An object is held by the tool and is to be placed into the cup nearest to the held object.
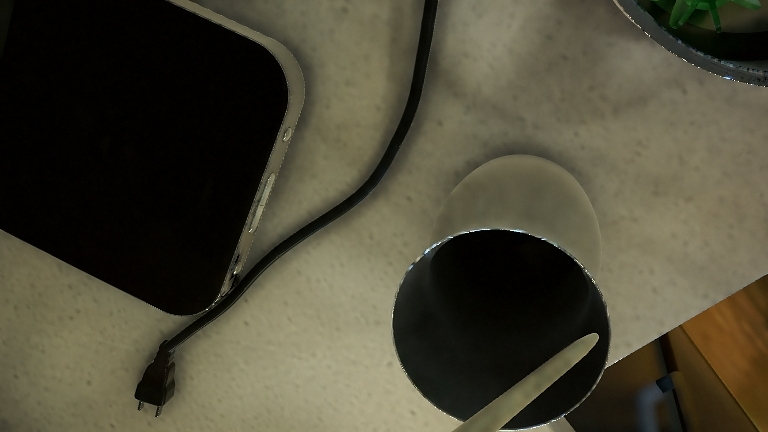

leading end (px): (595, 336)
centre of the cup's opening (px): (497, 332)
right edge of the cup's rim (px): (608, 342)
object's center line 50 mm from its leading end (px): (539, 379)
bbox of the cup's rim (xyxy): [393, 229, 608, 428]
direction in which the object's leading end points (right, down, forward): [0.54, -0.10, 0.83]
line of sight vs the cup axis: 24 deg
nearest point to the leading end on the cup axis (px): (492, 357)
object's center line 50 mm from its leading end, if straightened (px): (603, 412)
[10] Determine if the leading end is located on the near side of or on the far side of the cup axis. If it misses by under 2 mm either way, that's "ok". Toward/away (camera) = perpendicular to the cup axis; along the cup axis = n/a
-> near side
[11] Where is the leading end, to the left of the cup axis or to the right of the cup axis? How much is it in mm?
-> right, 33.5 mm
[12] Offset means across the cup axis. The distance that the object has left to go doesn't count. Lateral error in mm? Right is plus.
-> 33.5 mm
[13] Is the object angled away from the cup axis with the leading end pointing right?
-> yes
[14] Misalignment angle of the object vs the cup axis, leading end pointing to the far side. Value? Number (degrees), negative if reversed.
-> 7
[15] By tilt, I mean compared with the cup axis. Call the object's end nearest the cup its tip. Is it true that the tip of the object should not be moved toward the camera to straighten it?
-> No
